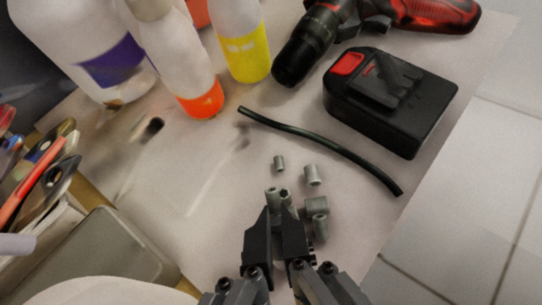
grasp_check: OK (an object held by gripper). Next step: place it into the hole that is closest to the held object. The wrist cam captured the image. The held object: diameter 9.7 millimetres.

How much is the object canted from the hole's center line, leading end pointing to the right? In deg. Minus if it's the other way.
-1

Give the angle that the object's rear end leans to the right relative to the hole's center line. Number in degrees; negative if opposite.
1

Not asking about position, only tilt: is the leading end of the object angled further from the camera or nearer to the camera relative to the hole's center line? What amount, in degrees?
2° further

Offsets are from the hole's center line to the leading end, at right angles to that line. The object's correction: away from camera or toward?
Toward the camera.

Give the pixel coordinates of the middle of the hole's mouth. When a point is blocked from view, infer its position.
(277, 220)

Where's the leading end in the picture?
(275, 210)

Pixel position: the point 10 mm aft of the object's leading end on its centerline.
(273, 197)

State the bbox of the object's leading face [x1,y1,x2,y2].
[268, 207, 282, 214]

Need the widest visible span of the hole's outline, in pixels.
18

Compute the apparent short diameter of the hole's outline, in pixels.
9

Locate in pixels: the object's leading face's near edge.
(276, 214)

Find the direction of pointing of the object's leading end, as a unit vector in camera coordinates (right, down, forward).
[0.18, 0.93, 0.31]

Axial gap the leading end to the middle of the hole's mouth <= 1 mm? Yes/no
No

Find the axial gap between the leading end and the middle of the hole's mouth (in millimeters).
4.6

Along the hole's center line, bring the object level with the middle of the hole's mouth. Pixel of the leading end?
(277, 216)

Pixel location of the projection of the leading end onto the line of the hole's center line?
(276, 214)
